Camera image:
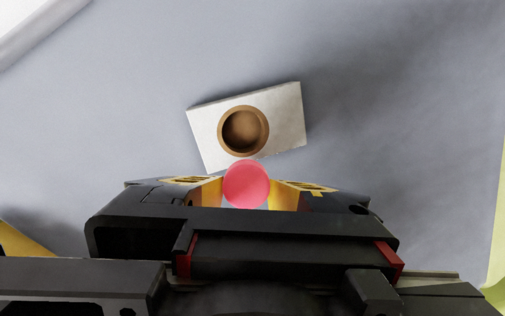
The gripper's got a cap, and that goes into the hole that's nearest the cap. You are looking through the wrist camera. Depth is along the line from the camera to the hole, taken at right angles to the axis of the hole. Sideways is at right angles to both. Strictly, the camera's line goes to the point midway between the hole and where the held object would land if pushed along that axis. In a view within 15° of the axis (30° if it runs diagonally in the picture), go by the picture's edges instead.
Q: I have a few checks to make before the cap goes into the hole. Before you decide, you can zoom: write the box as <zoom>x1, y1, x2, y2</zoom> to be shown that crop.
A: <zoom>160, 50, 320, 210</zoom>
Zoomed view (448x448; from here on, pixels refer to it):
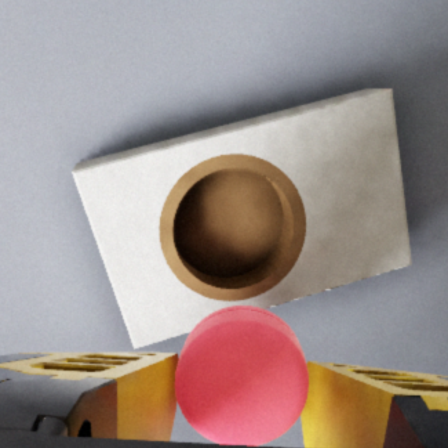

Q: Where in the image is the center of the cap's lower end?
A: [242, 363]

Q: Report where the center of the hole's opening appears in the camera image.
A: [234, 230]

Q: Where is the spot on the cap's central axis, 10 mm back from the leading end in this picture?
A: [242, 378]

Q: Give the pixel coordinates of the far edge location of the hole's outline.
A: [261, 280]

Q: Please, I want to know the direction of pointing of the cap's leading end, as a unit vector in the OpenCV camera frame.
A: [-0.03, -0.24, 0.97]

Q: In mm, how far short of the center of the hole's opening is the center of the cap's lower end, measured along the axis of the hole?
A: 16.0 mm

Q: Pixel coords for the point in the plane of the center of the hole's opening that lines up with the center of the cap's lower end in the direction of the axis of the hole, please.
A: [230, 338]

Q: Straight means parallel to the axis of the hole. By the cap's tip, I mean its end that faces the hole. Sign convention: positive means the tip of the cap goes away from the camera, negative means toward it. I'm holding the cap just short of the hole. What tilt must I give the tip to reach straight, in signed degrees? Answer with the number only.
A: -12

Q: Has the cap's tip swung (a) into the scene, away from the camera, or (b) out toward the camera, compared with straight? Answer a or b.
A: a

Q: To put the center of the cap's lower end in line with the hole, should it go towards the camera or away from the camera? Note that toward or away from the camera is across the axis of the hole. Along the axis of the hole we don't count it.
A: Towards

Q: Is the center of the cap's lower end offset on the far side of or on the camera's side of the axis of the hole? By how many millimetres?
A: 26.7 mm to the far side
